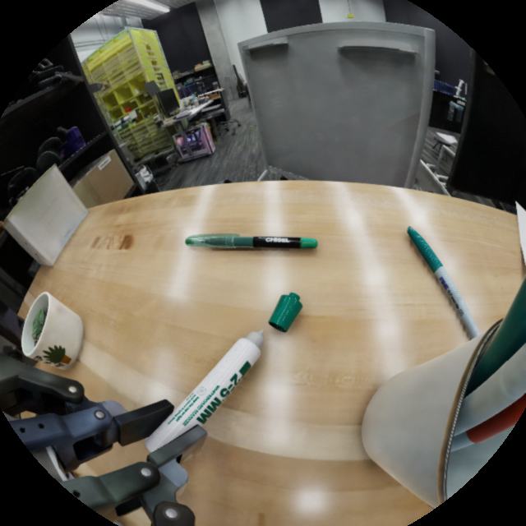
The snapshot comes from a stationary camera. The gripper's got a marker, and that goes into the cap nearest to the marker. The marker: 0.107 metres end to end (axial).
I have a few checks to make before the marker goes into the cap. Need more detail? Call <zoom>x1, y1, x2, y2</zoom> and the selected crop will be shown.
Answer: <zoom>220, 290, 330, 400</zoom>
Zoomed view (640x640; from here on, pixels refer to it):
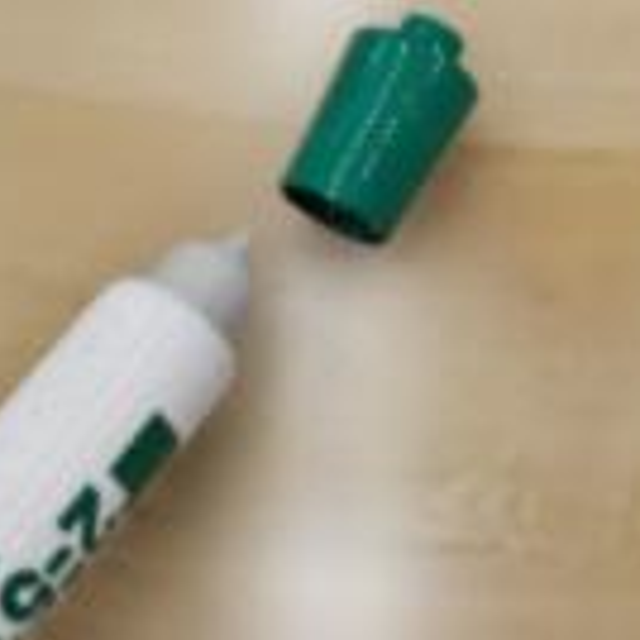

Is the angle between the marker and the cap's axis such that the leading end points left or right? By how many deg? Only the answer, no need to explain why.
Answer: right, 5.4 deg

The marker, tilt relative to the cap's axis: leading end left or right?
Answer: right

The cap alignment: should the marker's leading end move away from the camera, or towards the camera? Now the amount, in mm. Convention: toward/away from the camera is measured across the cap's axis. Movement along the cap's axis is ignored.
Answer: Hard to tell from this view: probably between 5 mm towards and 6 mm away. A closer look or another angle would help.

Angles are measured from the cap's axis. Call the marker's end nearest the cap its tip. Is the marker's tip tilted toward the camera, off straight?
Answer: No.

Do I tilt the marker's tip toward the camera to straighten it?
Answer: Yes.

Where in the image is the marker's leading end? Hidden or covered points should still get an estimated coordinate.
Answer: (247, 234)

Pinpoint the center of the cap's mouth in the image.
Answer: (332, 215)

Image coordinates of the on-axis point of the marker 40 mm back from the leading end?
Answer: (40, 490)

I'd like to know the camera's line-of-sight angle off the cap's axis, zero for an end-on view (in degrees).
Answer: 77.1 deg

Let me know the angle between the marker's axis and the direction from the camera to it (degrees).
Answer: 62.9 deg

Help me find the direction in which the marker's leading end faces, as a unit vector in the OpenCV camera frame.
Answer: [0.54, -0.52, 0.66]

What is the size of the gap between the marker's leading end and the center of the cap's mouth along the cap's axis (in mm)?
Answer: 7 mm

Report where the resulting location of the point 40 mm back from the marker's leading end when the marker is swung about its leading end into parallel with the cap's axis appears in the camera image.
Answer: (69, 517)

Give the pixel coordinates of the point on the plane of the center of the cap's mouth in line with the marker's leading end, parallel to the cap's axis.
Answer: (275, 187)
